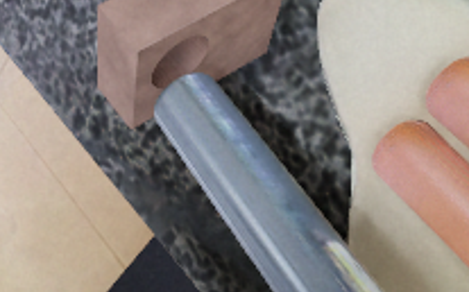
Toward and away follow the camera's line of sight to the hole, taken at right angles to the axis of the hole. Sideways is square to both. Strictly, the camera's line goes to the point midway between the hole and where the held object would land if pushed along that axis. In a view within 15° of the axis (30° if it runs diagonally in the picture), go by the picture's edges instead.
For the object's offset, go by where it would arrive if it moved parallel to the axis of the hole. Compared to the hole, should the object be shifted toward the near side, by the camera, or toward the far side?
Toward the far side, 13 mm.

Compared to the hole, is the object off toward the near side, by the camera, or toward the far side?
Toward the near side, 13 mm.

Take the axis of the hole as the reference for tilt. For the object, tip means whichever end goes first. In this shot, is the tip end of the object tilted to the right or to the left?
It's tilted to the right.

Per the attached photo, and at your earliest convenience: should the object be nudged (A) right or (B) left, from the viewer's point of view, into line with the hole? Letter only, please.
A

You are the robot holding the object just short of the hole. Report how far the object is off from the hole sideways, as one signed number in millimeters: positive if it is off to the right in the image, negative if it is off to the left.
-7 mm

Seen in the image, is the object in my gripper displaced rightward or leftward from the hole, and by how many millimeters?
Leftward, 7 mm

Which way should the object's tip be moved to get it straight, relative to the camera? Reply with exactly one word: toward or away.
toward

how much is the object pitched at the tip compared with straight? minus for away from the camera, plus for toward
-14°

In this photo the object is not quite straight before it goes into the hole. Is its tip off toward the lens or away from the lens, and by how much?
Away from the lens, 14°
